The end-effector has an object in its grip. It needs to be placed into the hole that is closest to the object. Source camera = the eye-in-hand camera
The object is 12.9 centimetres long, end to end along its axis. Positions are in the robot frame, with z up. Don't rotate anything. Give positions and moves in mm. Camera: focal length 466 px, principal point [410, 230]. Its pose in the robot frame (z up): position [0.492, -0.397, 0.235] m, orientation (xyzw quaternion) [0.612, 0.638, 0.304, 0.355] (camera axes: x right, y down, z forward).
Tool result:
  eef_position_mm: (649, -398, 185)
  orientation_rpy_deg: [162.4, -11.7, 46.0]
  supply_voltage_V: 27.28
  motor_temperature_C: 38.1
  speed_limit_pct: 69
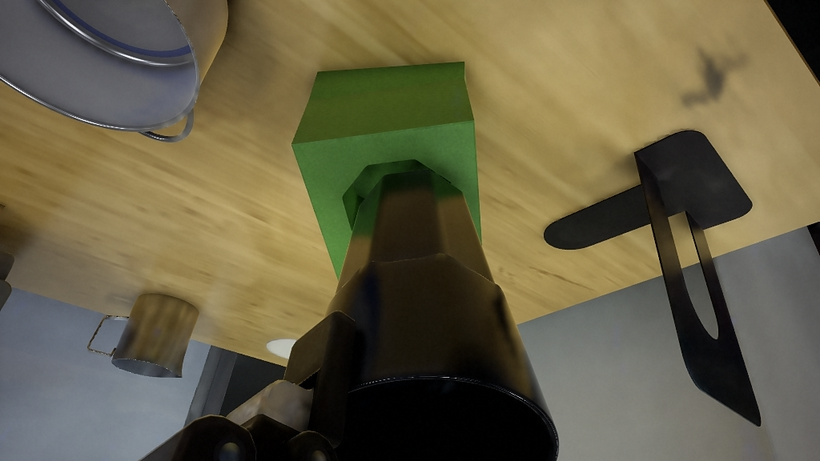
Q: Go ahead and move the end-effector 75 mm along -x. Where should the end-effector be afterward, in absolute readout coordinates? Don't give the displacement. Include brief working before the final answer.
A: Now at (649, -398, 185)
Move by (-75, 0, 0)
x: 649 - 75 = 574
y: -398 + 0 = -398
z: 185 + 0 = 185
So: (574, -398, 185)
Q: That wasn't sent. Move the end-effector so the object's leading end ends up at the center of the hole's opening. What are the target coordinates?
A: (659, -406, 173)
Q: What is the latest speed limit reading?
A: 69%
